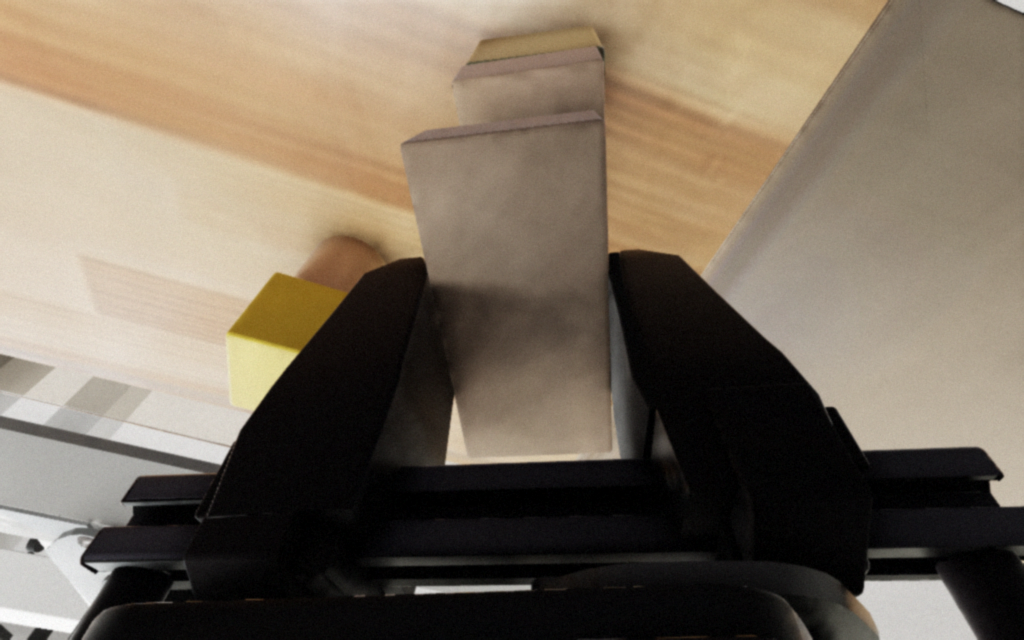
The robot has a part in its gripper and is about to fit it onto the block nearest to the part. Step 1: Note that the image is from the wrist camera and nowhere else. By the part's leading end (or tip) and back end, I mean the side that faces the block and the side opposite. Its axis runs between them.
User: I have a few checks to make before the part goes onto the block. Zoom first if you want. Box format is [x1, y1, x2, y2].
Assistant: [240, 20, 770, 550]
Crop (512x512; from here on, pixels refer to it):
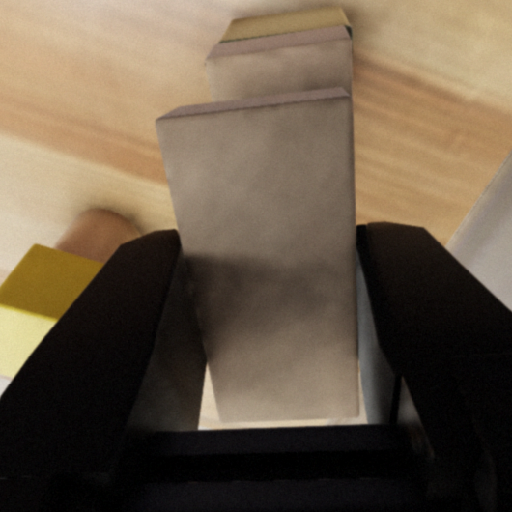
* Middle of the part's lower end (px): (276, 256)
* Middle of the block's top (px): (284, 124)
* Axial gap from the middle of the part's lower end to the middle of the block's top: 23.6 mm
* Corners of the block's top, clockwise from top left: (201, 57), (353, 36), (355, 181), (229, 194)
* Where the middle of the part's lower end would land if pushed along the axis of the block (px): (279, 200)
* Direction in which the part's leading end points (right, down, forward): [0.07, -0.48, 0.88]
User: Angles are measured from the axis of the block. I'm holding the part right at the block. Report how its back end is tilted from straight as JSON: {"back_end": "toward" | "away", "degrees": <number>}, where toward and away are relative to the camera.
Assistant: {"back_end": "toward", "degrees": 11}
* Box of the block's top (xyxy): [201, 36, 355, 194]
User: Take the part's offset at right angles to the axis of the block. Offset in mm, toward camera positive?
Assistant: -18.0 mm
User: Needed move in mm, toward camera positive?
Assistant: 18.0 mm
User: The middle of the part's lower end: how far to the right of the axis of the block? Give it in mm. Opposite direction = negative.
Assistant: -0.4
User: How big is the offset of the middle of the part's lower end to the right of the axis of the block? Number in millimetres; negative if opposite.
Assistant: -0.4
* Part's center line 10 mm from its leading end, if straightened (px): (274, 288)
